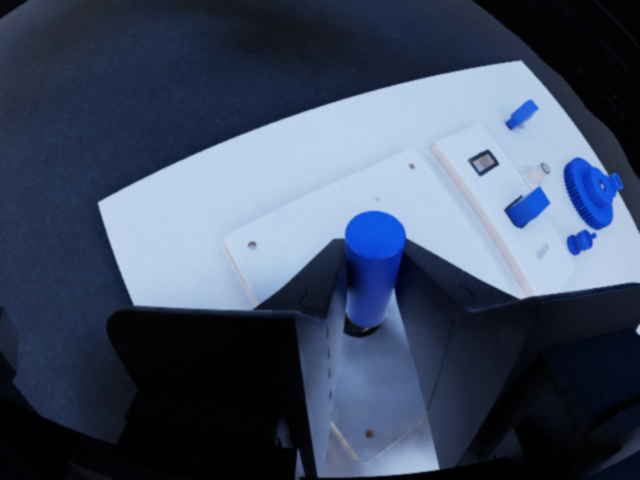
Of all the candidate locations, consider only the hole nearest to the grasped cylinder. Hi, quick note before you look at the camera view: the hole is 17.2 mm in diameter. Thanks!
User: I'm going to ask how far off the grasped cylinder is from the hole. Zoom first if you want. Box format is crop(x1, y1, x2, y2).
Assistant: crop(280, 200, 470, 390)
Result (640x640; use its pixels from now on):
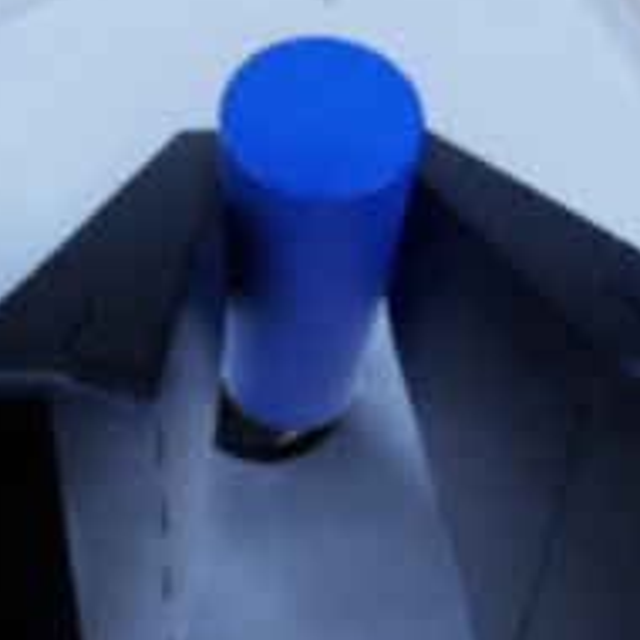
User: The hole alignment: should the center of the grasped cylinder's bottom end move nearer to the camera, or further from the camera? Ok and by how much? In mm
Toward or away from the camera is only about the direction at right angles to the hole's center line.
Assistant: nearer, 1.6 mm
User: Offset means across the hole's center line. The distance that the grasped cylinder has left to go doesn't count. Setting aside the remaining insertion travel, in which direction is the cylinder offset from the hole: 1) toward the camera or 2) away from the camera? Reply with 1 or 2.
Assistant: 2
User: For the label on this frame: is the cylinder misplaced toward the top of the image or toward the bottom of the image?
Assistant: Bottom
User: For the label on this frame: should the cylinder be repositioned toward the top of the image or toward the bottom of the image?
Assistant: Top
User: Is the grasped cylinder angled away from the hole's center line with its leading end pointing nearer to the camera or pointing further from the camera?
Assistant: further
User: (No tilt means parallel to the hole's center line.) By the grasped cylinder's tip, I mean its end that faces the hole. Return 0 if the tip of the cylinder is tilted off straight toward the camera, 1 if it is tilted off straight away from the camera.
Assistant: 1
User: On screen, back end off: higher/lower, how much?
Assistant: Higher, 21°
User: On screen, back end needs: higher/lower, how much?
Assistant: Lower, 21°
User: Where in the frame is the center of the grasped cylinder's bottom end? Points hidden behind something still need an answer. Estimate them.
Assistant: (291, 369)
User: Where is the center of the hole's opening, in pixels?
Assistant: (264, 374)
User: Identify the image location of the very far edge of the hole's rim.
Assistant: (325, 348)
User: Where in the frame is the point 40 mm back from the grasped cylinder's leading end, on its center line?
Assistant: (313, 179)
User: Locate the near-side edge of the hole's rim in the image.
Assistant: (200, 400)
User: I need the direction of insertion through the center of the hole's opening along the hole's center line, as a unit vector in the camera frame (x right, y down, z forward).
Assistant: [-0.19, 0.33, 0.92]
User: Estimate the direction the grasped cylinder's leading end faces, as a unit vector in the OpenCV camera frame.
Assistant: [0.08, 0.59, 0.80]
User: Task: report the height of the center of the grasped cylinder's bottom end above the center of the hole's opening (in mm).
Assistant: 4.7 mm
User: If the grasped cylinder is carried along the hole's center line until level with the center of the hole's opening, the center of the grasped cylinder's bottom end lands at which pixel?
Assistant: (278, 374)
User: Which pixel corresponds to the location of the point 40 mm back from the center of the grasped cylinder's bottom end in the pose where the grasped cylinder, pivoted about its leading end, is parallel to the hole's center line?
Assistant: (446, 303)
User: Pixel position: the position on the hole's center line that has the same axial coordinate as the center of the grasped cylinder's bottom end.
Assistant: (277, 369)
